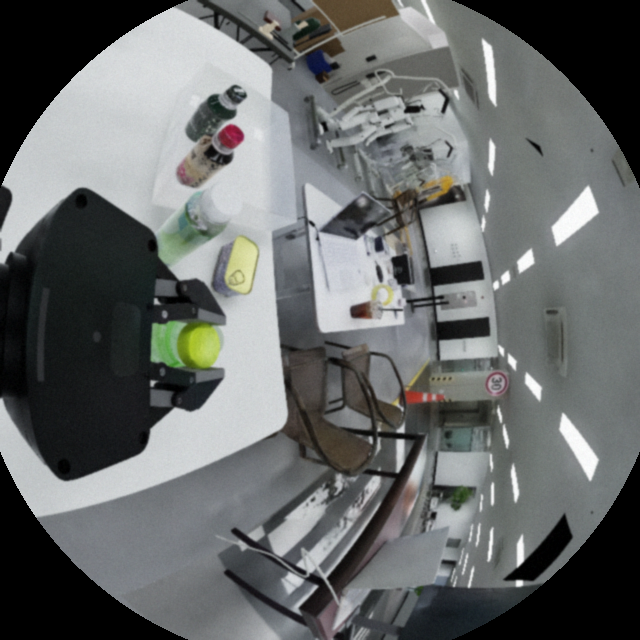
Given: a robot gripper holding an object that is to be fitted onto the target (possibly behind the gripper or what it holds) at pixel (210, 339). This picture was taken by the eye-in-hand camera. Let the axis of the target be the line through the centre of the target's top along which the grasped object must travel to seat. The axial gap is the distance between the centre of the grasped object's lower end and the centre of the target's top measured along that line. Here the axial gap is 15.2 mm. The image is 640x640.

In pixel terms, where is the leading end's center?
(194, 345)

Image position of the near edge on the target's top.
(195, 340)

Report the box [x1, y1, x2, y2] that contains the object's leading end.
[176, 322, 210, 368]

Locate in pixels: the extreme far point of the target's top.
(224, 339)

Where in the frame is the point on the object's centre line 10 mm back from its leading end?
(204, 345)

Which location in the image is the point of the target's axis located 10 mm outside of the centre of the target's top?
(217, 339)

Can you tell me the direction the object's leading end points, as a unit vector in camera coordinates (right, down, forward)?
[-0.95, 0.05, 0.32]

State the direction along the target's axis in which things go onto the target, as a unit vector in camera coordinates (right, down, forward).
[-0.83, 0.09, 0.55]

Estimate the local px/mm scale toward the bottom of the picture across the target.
1.3

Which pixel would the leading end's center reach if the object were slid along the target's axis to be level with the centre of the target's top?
(185, 345)

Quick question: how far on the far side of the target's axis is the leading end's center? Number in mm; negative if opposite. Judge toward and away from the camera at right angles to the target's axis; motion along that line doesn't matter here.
-22.0

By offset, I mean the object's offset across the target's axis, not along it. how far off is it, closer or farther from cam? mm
closer, 22.0 mm

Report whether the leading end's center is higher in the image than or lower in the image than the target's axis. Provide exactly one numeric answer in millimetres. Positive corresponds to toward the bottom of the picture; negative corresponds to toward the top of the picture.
3.6

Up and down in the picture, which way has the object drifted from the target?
Down

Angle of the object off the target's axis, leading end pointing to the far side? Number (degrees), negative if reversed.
-15

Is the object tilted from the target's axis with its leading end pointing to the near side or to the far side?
near side
